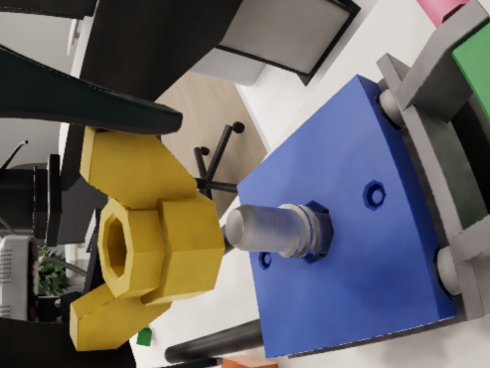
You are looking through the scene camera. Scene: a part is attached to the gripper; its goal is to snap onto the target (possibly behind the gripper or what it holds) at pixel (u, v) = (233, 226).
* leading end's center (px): (192, 242)
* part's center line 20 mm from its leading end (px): (135, 246)
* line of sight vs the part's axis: 58°
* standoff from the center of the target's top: 14 mm
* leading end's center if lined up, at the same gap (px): (195, 224)
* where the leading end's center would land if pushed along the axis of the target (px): (229, 244)

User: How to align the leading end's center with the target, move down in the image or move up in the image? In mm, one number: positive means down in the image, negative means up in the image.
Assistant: -6

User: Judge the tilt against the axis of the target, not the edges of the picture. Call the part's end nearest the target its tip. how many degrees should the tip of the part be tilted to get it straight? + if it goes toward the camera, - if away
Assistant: +8°

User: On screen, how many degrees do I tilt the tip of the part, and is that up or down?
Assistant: 5°, down

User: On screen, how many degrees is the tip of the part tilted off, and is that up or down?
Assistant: 5°, up

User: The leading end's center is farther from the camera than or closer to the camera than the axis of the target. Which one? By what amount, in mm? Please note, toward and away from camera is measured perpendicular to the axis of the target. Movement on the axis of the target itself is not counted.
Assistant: 2 mm farther

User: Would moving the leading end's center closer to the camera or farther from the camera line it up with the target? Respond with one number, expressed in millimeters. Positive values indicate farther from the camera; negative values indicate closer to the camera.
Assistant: -2
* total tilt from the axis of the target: 9°
